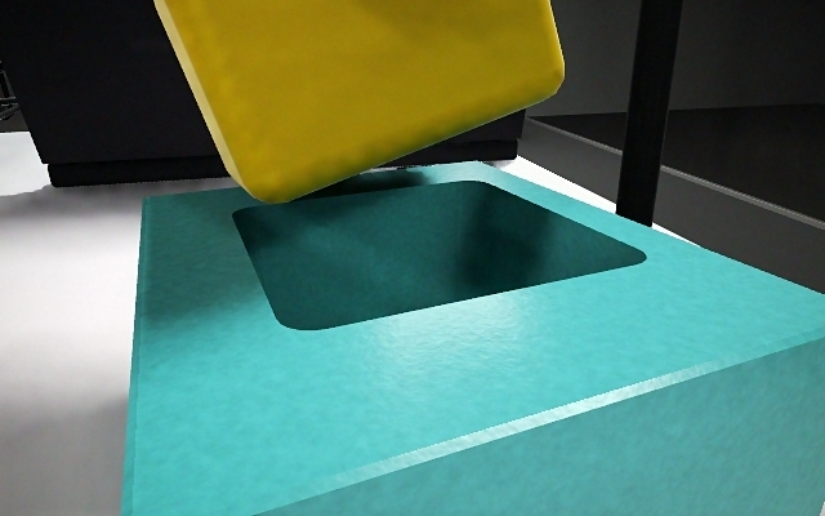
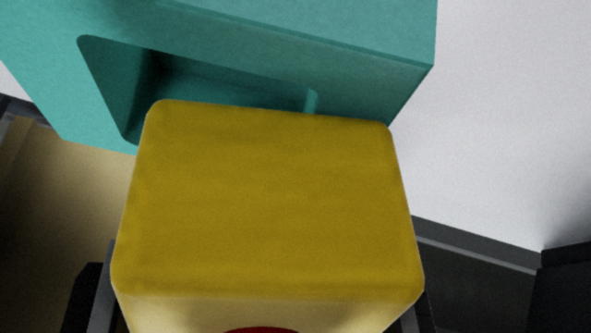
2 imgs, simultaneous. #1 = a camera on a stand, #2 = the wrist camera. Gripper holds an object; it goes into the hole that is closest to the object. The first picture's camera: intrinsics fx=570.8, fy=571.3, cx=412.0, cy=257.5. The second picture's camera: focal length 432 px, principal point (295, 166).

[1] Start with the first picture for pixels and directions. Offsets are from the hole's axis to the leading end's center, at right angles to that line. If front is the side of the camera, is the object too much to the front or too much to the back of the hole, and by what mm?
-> Too much to the back, 22.5 mm.
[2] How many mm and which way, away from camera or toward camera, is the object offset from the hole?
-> 22.5 mm away from the camera.
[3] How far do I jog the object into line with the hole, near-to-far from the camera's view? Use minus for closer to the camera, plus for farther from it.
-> -22.5 mm
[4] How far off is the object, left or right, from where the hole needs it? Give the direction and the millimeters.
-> 7.4 mm left
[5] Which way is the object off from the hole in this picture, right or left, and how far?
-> Left, 7.4 mm
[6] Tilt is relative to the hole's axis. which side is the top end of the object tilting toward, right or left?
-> left
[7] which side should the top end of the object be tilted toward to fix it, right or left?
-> right
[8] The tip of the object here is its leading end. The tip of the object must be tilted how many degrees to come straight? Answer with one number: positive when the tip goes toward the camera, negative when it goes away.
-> -4°
